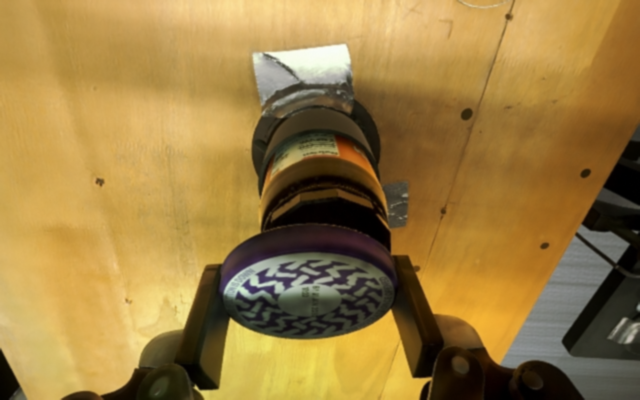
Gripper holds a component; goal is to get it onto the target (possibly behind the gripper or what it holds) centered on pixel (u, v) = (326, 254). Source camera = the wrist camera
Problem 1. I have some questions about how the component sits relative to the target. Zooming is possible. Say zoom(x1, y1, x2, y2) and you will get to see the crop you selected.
zoom(210, 110, 490, 390)
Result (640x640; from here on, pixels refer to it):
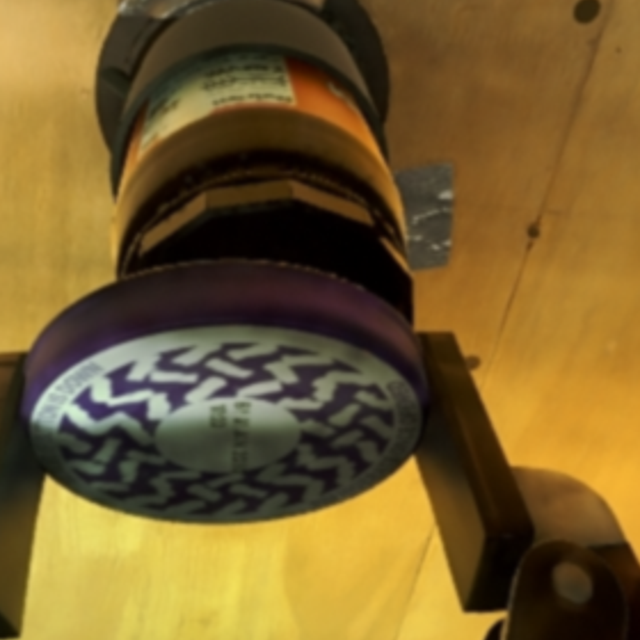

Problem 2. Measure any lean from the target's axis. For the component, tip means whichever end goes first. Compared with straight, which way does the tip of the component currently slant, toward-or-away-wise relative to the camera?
Toward the camera

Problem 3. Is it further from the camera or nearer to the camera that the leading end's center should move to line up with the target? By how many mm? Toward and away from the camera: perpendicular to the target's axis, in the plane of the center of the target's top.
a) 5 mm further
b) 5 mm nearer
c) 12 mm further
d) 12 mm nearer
a

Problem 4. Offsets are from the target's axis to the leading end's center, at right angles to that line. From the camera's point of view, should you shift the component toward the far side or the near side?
The far side

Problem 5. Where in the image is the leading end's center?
[227, 389]

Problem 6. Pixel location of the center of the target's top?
[267, 331]

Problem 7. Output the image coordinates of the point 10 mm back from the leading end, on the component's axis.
[228, 444]

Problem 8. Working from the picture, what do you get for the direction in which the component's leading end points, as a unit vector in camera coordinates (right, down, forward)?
[-0.04, -0.69, 0.72]

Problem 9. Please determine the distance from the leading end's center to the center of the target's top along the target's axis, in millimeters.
21 mm

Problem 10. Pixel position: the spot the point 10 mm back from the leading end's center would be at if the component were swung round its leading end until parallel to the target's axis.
[228, 433]

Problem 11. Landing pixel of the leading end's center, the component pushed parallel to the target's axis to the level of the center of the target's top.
[225, 314]
